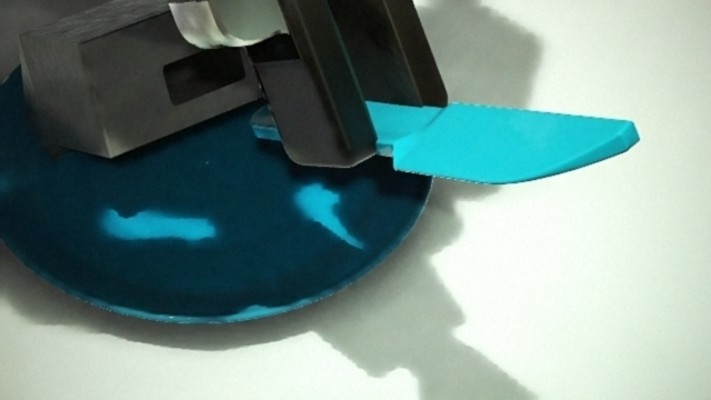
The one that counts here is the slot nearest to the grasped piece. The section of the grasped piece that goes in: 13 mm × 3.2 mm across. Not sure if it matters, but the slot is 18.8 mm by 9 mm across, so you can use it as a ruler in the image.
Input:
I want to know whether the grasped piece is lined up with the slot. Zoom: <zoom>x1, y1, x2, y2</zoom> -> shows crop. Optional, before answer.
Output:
<zoom>30, 0, 400, 370</zoom>
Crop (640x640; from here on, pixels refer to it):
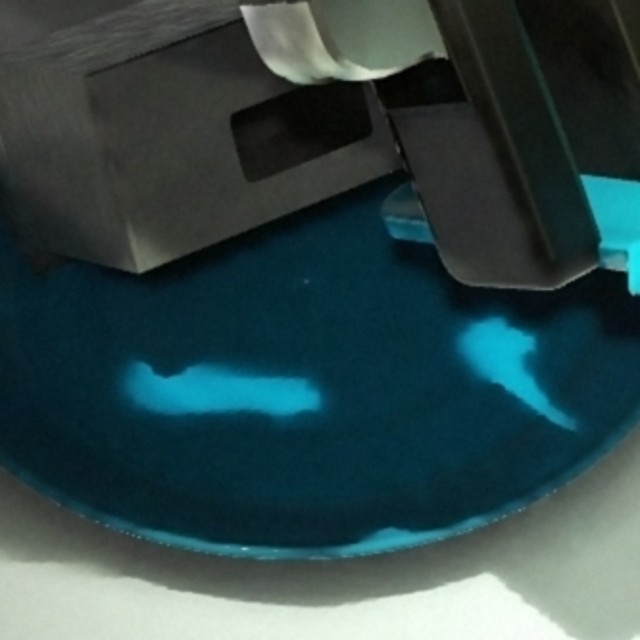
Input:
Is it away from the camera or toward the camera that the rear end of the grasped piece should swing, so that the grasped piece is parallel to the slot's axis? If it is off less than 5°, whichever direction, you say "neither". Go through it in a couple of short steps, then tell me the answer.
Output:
Leading end at (406, 195)
30 mm back along its center line: (549, 213)
If it were straight, that would be at (553, 222)
The difference has a component of 5.4 px toward the camera
At about 7.67 px/mm, that's 5.4 / 7.67 = 0.7 mm
Its rear end leans asin(0.7 / 30) = 1° that way, so its leading end points away from the camera
Answer: neither
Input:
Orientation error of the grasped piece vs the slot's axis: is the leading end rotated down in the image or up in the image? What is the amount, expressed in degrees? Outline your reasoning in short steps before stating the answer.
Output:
Leading end at (406, 195)
30 mm back along its center line: (549, 213)
If it were straight, that would be at (553, 222)
The difference has a component of 8.4 px up in the image
At about 9.34 px/mm, that's 8.4 / 9.34 = 0.9 mm
Its rear end leans asin(0.9 / 30) = 2° that way, so its leading end points down in the image
Answer: Down, 2°
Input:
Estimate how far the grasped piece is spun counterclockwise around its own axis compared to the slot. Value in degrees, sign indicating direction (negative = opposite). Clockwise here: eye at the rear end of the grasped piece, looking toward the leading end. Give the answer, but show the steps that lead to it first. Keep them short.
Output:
Across its leading end, its midline runs from (400, 183) to (412, 207)
Matched to the slot, that would run from (403, 182) to (410, 208)
So it's rolled about 11° counterclockwise
Answer: +11
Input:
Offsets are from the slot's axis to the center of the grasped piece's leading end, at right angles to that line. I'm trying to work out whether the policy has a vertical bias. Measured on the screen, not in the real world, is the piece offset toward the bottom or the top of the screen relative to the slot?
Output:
Bottom
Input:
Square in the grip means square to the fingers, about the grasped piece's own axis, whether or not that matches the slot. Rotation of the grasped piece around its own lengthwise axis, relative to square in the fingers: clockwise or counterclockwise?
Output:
Counterclockwise
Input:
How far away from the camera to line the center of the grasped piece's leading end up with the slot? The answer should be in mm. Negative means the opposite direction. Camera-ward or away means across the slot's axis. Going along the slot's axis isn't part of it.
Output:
+0.7
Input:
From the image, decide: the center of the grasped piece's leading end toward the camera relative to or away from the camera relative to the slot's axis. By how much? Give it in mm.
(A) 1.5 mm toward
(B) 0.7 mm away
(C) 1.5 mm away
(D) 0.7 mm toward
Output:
D
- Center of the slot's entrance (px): (302, 125)
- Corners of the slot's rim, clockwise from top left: (226, 115), (357, 65), (375, 135), (246, 186)
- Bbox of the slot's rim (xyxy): [226, 65, 375, 186]
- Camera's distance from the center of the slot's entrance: 41.9 cm
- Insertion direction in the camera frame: [-0.56, -0.13, 0.82]
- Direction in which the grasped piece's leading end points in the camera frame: [-0.55, -0.10, 0.83]
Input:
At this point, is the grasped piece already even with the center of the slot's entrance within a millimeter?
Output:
No
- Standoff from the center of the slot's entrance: 27.1 mm
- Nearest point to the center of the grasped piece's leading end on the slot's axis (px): (420, 144)
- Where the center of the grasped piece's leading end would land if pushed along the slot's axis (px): (288, 174)
